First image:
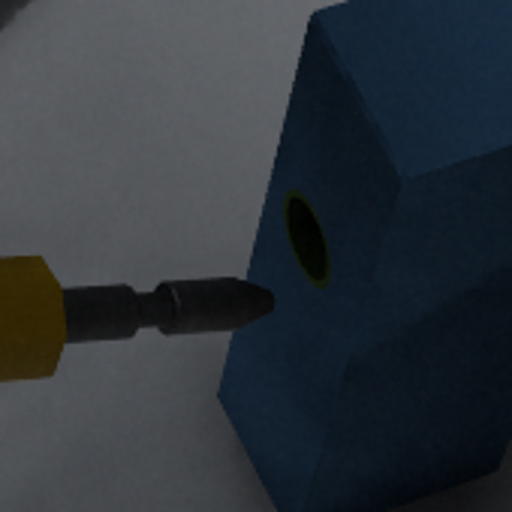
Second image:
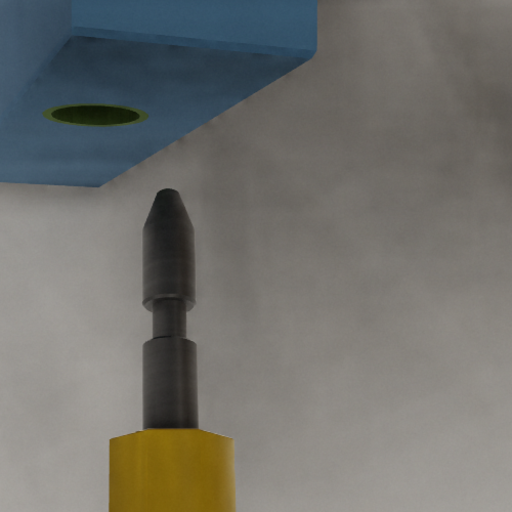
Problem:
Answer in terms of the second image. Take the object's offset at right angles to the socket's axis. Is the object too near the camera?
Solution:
Yes

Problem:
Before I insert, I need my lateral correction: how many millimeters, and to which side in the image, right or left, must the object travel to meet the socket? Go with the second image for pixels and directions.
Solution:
8 mm, left

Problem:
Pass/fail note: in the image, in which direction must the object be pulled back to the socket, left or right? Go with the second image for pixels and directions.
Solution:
Left

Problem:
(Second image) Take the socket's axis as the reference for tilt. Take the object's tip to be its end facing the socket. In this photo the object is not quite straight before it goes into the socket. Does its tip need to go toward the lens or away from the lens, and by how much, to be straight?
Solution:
Toward the lens, 18°

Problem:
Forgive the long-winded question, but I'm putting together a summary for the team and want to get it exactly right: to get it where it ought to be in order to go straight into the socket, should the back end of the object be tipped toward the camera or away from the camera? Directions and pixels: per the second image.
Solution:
Away

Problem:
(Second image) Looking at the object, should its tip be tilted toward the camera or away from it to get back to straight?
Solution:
toward
